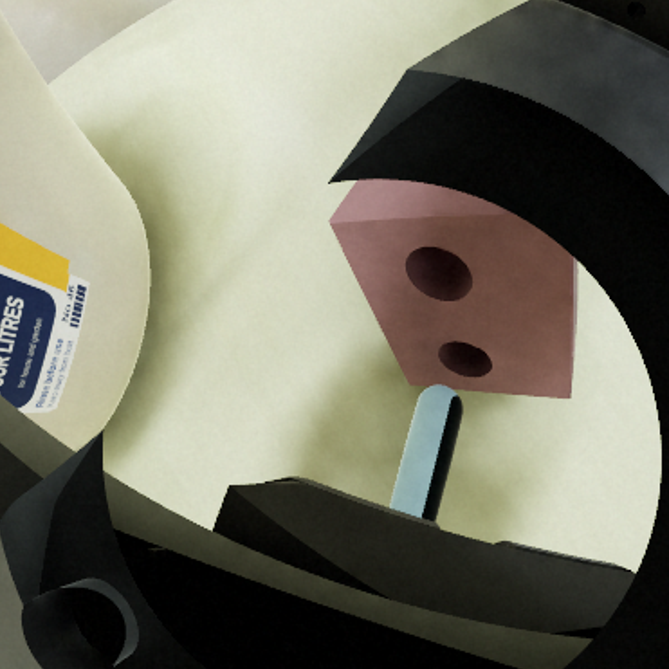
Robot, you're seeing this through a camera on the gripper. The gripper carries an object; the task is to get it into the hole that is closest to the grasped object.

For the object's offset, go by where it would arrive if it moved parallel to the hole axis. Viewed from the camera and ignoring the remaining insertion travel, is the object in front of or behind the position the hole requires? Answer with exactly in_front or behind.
behind

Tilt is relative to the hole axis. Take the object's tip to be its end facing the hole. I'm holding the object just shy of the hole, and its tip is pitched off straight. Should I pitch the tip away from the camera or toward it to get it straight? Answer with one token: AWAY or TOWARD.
TOWARD

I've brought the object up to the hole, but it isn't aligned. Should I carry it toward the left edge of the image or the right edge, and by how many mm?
The right edge, 3.5 mm

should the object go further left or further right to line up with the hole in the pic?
further right
